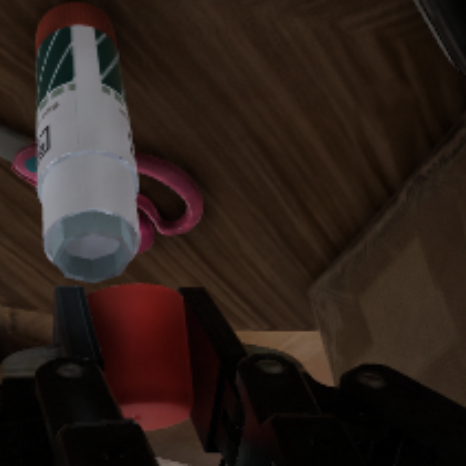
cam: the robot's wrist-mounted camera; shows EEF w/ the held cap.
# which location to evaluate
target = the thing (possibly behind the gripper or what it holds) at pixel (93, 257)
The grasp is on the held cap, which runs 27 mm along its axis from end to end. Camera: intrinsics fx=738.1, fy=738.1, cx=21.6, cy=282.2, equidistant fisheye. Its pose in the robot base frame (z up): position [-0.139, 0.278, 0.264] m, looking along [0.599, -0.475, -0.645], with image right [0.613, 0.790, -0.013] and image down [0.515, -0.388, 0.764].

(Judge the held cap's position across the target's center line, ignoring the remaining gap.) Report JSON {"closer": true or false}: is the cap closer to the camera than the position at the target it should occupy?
{"closer": false}

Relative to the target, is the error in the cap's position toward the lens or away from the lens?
Away from the lens

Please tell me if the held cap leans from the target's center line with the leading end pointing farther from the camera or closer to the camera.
Closer

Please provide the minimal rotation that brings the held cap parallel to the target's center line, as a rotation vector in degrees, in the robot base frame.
[-7, -12, 0]

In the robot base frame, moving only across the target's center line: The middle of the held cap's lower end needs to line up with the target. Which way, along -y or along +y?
-y

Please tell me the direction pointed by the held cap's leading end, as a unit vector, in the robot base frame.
[-0.20, 0.12, -0.97]

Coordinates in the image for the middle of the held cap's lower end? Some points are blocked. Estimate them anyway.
(129, 308)

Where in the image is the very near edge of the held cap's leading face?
(128, 283)

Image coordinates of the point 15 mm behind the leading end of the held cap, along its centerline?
(134, 369)

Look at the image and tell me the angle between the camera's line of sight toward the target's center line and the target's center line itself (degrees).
48.1

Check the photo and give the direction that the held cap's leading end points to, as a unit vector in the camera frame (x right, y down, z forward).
[-0.02, -0.89, 0.45]

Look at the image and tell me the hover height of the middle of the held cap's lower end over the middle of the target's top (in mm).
11

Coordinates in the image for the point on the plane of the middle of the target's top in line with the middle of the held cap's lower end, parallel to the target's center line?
(125, 272)

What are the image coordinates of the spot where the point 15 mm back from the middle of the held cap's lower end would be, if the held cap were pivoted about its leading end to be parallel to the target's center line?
(134, 361)
